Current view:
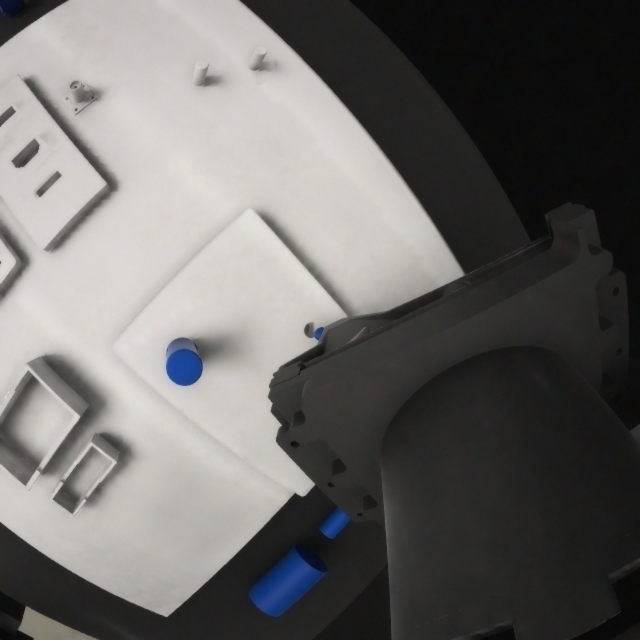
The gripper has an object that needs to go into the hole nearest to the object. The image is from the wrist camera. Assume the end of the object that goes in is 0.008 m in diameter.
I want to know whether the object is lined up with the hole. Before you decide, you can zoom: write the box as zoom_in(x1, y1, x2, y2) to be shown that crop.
zoom_in(270, 290, 370, 390)
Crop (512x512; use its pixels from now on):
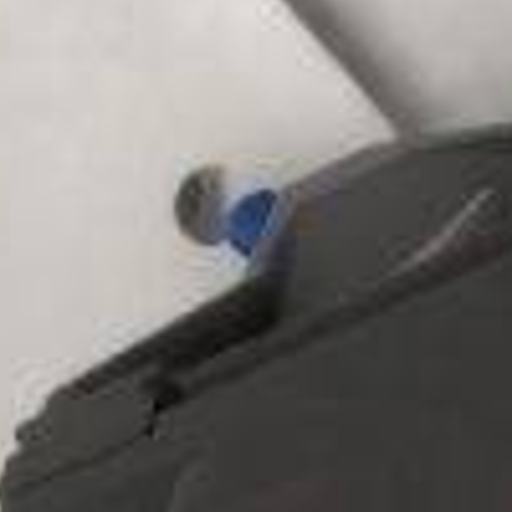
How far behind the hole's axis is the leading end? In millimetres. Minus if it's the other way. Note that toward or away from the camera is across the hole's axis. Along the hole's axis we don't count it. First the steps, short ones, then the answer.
Leading end at (258, 224), hole at (213, 205)
Gap along the axis ≈ 4.4 mm
Pushed straight in, it lands at (242, 220)
Its miss has a component of 31.5 px away from the viewer
Scale that way ≈ 8.0 px/mm
Offset = 31.5 / 8.0 = 3.9 mm
=> 3.9
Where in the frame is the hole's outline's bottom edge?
(203, 244)
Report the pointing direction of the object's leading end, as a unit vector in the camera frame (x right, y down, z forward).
[-0.44, -0.16, 0.88]
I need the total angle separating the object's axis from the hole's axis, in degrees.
6
